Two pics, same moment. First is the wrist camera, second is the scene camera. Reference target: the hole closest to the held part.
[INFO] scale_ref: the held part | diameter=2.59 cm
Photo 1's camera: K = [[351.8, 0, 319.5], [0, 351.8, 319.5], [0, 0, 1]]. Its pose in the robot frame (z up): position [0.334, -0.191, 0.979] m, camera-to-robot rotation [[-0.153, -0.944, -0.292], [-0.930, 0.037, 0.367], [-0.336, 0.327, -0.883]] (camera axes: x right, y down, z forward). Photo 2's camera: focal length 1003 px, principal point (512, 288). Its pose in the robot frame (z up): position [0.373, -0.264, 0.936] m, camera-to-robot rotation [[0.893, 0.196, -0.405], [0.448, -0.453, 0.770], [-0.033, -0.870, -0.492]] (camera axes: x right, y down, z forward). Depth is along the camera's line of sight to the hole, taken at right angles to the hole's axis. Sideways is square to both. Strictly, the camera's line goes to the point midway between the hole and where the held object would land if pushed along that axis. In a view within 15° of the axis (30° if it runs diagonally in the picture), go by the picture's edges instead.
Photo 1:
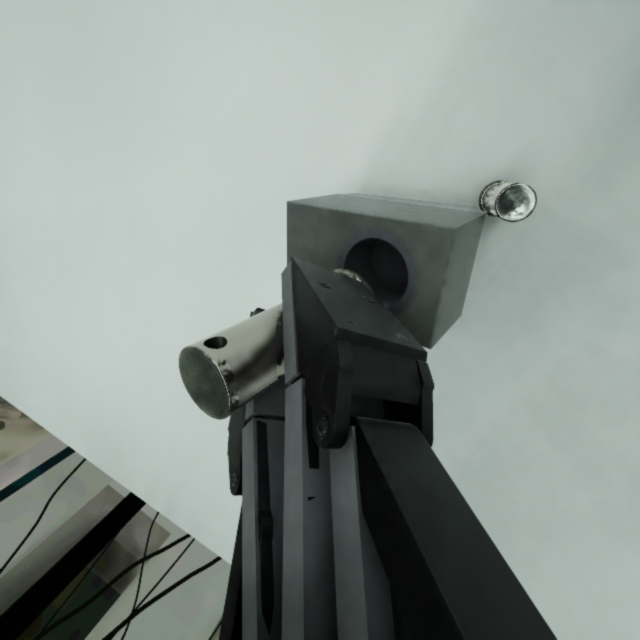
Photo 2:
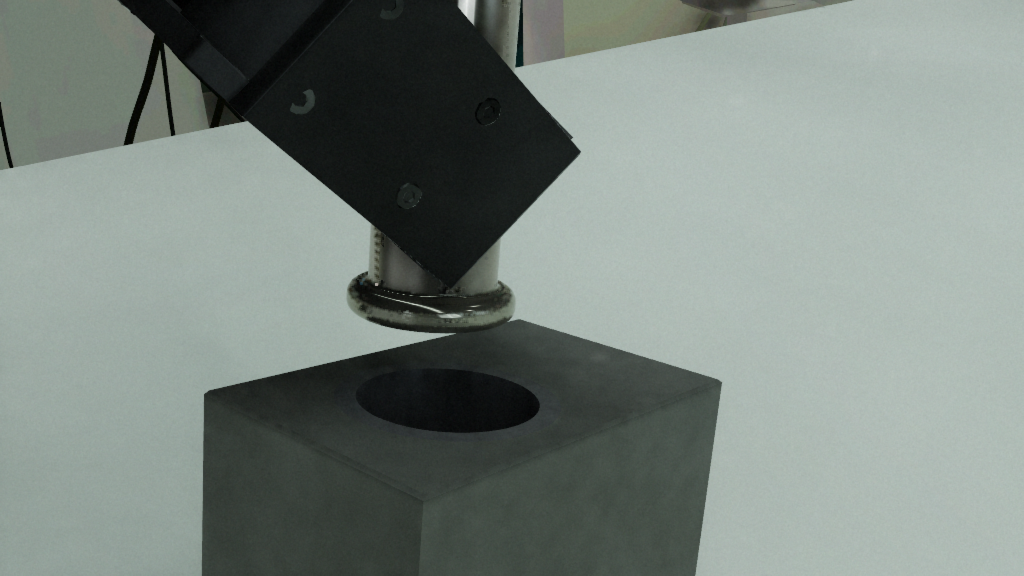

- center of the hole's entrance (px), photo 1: (374, 274)
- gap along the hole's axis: 10 mm
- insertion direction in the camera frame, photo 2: [-0.08, 0.97, 0.23]
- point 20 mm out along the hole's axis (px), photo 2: (457, 265)

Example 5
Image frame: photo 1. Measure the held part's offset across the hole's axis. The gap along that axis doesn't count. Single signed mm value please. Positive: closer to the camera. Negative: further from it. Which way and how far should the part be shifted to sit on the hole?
9

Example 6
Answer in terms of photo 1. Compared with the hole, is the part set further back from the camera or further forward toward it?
Further back
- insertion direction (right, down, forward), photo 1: [0.59, -0.34, 0.73]

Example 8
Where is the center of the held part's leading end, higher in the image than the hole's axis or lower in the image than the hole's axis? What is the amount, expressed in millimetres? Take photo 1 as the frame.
lower, 4 mm

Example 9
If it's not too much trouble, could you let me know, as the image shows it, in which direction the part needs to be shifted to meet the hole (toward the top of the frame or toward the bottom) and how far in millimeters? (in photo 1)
Toward the top of the frame, 4 mm
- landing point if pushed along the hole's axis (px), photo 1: (361, 293)
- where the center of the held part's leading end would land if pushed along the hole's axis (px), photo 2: (426, 375)
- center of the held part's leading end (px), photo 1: (347, 301)
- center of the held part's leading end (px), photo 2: (430, 312)
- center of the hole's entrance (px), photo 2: (448, 397)
